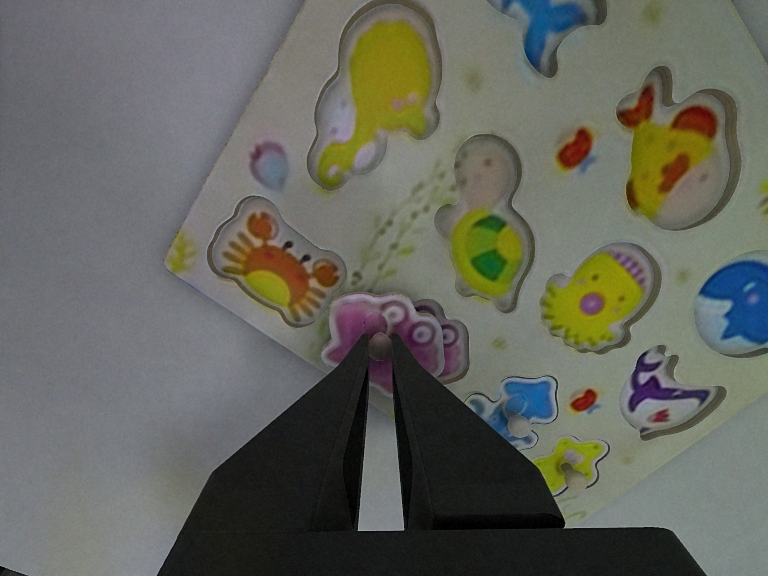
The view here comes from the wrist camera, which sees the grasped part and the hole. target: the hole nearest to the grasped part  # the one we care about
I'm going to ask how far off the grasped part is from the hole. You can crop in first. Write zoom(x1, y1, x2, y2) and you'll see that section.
zoom(270, 190, 540, 460)
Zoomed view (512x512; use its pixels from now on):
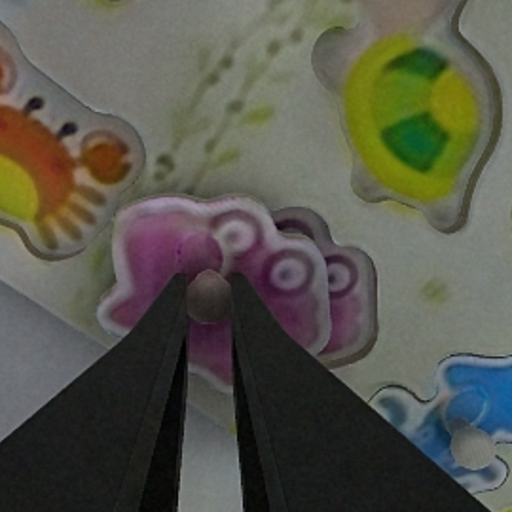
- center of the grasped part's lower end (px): [216, 287]
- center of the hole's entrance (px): [272, 297]
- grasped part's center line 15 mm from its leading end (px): [218, 319]
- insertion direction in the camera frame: [-0.02, -0.29, 0.96]
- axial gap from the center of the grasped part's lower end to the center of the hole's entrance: 3 mm
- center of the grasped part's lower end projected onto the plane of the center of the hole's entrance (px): [216, 281]
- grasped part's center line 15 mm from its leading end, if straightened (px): [218, 319]
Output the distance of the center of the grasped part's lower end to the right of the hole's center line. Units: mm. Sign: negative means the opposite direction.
-15
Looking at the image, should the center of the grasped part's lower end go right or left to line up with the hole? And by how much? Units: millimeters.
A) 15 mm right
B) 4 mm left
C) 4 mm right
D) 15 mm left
A
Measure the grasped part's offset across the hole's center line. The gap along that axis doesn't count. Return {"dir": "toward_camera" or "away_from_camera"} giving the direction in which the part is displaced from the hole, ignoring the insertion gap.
{"dir": "toward_camera"}
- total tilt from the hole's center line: 0.3°
